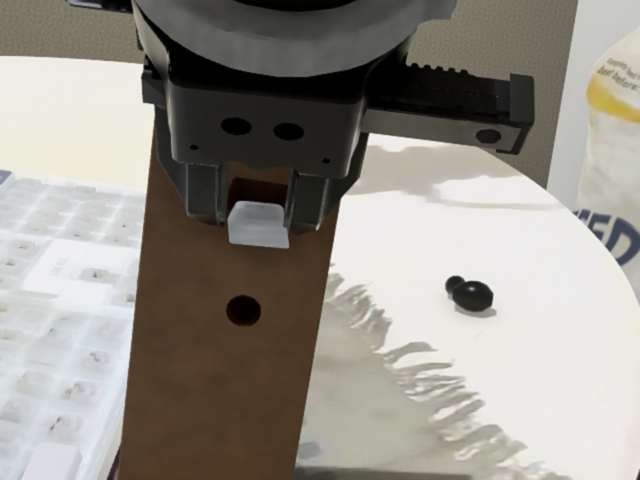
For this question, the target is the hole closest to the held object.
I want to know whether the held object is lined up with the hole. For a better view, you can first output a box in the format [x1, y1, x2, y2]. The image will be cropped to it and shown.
[210, 140, 350, 280]
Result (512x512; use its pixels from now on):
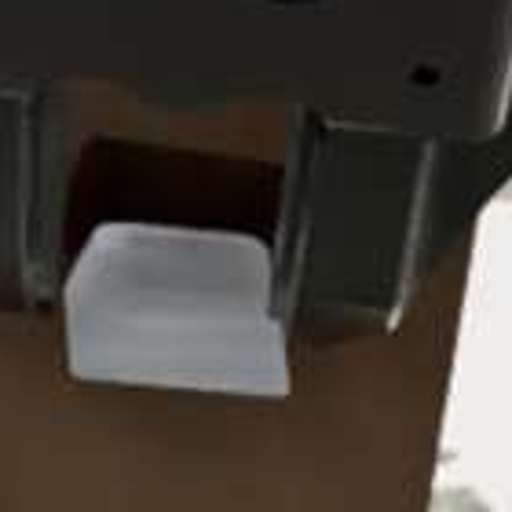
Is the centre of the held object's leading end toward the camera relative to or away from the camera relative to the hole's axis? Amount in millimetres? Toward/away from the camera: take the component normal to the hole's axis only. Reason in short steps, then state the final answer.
Leading end at x=174, y=257, hole at x=182, y=212
Gap along the axis ≈ 8.3 mm
Pushed straight in, it lands at x=182, y=220
Its miss has a component of 7.5 px away from the camera
Scale that way ≈ 12.05 px/mm
Offset = 7.5 / 12.05 = 0.6 mm
=> Away, 0.6 mm
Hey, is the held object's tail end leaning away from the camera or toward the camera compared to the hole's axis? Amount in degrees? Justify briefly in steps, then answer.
Leading end at x=174, y=257
10 mm back along its center line: x=181, y=314
If it were straight, that would be at x=163, y=303
The difference has a component of 6.7 px away from the camera
At about 12.6 px/mm, that's 6.7 / 12.6 = 0.5 mm
Its tail end leans asin(0.5 / 10) = 3° that way, so its leading end points toward the camera
=> Away, 3°
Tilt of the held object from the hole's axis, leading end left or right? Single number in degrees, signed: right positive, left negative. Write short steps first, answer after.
Leading end at x=174, y=257
10 mm back along its center line: x=181, y=314
If it were straight, that would be at x=163, y=303
The difference has a component of 20.6 px right
At about 13.56 px/mm, that's 20.6 / 13.56 = 1.5 mm
Its tail end leans asin(1.5 / 10) = 9° that way, so its leading end points left
=> -9
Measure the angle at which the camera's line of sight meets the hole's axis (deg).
20°
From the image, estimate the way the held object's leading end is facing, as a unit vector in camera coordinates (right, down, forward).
[-0.11, -0.45, 0.89]
